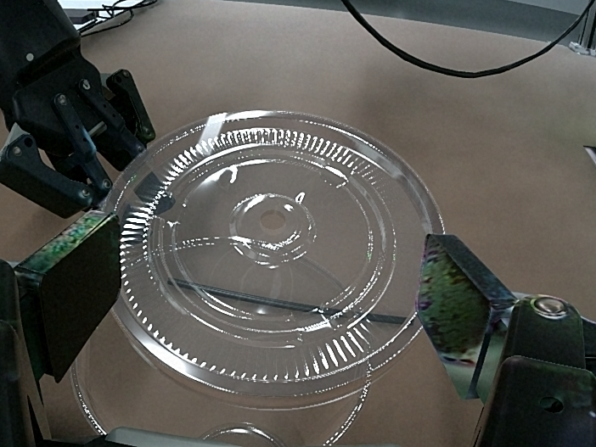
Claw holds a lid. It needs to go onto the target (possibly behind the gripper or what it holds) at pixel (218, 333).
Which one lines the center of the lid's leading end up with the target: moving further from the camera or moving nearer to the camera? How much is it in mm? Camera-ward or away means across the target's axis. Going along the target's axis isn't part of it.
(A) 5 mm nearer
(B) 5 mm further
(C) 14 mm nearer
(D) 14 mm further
C

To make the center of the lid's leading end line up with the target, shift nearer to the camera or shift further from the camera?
Nearer

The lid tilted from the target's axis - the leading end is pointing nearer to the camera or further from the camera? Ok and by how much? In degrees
11.6° further

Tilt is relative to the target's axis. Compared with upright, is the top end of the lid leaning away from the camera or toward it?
toward
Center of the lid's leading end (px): (272, 242)
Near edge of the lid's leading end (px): (288, 410)
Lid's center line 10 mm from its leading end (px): (272, 222)
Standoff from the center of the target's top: 26 mm
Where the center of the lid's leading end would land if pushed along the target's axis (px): (270, 298)
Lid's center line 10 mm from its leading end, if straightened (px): (272, 217)
